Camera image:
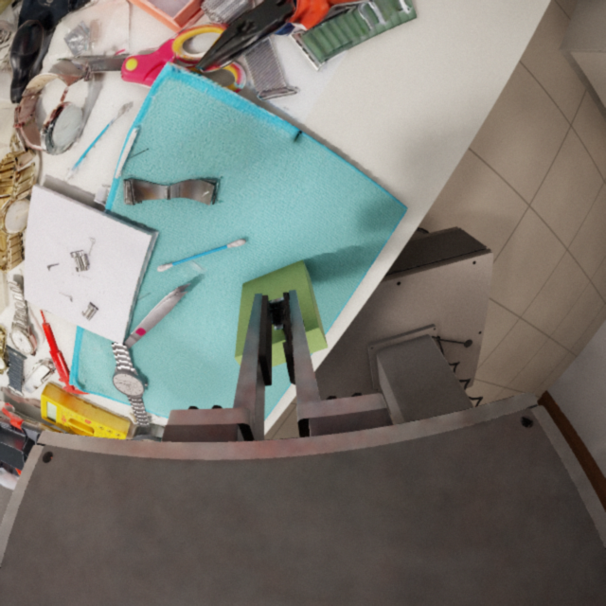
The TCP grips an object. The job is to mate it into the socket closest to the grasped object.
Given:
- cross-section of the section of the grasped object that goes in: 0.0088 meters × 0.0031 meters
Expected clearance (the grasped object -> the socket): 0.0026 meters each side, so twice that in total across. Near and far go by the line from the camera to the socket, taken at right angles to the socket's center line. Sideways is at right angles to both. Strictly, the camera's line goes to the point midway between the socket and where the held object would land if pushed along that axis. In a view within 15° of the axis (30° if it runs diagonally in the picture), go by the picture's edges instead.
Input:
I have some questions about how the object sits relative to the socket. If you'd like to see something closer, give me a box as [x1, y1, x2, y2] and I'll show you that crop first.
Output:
[230, 280, 330, 380]
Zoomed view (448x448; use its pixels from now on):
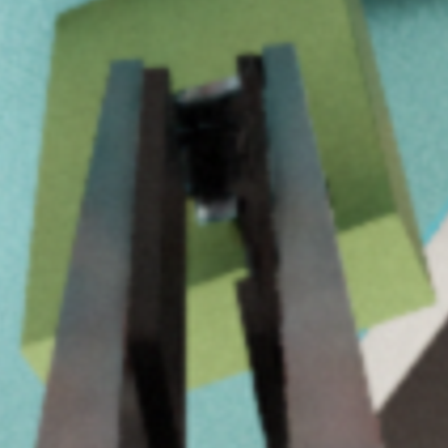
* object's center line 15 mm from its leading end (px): x=199, y=115
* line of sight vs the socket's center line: 54°
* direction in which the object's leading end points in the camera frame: [0.19, 0.81, 0.56]
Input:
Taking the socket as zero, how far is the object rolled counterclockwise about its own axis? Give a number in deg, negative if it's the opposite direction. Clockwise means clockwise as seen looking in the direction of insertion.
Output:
4
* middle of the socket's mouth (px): x=279, y=215
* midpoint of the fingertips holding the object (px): x=211, y=127
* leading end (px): x=228, y=214
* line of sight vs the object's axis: 53°
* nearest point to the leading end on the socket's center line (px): x=263, y=184
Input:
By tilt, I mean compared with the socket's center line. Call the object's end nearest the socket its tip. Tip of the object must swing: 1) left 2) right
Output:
2
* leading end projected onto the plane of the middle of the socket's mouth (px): x=245, y=244
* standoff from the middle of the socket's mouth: 5.4 mm
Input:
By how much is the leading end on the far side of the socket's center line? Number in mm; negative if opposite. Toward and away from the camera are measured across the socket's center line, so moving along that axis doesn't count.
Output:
-2.1
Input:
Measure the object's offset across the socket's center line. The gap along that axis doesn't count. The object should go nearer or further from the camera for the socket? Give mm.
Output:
Further, 2.1 mm.
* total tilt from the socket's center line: 10°
